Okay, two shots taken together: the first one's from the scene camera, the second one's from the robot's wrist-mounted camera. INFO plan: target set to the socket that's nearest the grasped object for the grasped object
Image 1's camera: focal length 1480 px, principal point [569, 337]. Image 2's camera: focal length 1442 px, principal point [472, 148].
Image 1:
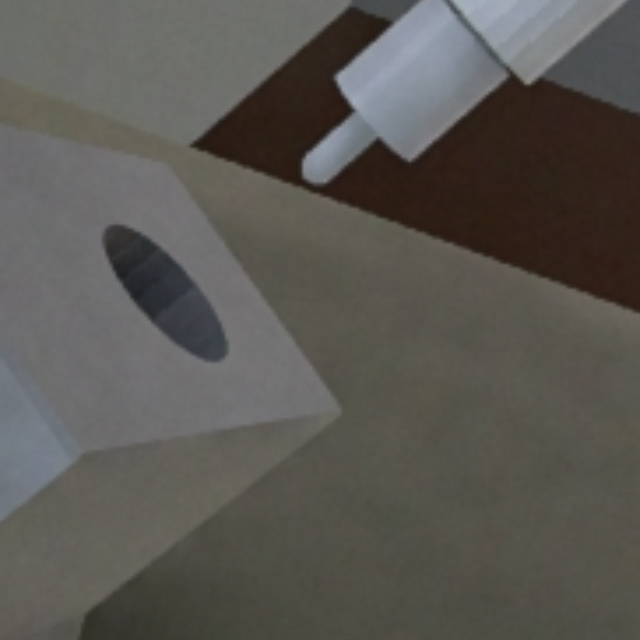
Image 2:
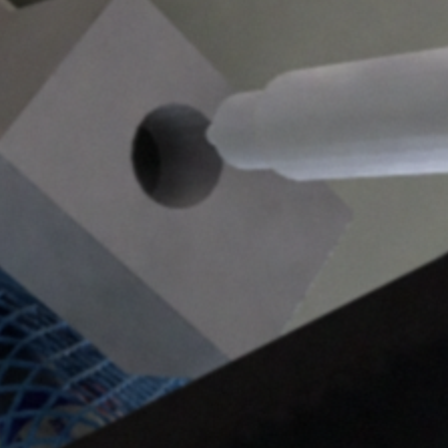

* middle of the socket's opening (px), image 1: [167, 292]
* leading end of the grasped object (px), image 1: [305, 178]
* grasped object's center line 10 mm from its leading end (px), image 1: [401, 94]
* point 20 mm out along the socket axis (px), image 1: [365, 131]
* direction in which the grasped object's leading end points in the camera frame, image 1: [-0.76, 0.63, 0.14]
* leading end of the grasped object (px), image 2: [211, 134]
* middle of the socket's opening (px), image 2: [178, 156]
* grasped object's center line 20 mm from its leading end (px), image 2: [310, 124]
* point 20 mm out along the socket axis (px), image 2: [272, 144]
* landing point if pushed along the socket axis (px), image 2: [151, 143]
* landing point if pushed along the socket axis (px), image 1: [180, 280]
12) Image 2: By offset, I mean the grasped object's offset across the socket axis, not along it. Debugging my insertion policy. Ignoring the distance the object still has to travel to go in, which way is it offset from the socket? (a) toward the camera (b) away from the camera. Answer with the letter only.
a
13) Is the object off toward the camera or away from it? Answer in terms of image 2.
toward
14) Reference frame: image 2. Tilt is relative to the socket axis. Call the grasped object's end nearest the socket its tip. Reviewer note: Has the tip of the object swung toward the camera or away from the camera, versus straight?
The tip has swung 2° away from the camera.
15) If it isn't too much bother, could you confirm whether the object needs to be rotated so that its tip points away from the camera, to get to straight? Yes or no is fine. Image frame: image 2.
No
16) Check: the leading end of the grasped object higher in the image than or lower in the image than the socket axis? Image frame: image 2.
higher
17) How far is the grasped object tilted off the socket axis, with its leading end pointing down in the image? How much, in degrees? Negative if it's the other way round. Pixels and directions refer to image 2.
-1
